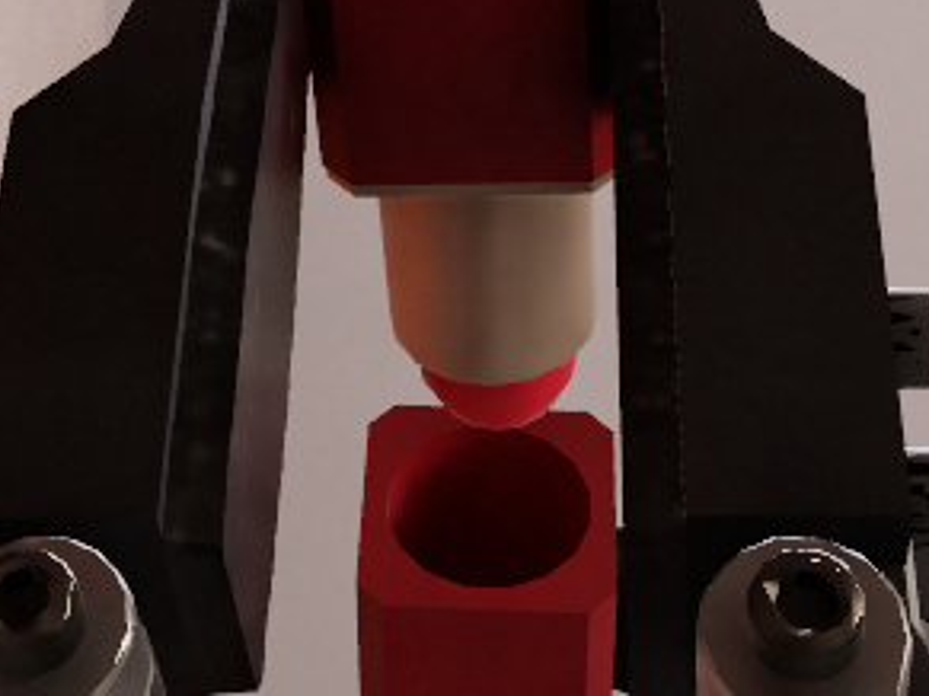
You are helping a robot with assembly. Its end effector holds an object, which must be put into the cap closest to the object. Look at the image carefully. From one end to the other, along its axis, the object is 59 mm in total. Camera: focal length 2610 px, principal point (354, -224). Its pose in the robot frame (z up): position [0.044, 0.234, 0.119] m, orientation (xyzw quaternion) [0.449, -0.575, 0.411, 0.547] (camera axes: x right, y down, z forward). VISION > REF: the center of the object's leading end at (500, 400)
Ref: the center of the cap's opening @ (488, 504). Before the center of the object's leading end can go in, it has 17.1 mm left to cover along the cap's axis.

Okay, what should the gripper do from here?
Swing the object's back end 3.7 degrees right and 2.0 degrees to the near side, pivoting on its leading end. Shift the object 4.4 mm to the far side. Then push it straight in.
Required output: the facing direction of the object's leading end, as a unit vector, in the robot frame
[-0.95, -0.30, 0.07]
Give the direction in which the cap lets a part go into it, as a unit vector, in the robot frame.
[-0.94, -0.33, 0.00]
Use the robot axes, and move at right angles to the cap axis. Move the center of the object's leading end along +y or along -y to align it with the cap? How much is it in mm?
-y, 4.1 mm
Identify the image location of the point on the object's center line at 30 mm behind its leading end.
(477, 93)
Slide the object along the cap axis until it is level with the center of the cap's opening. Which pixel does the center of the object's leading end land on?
(498, 548)
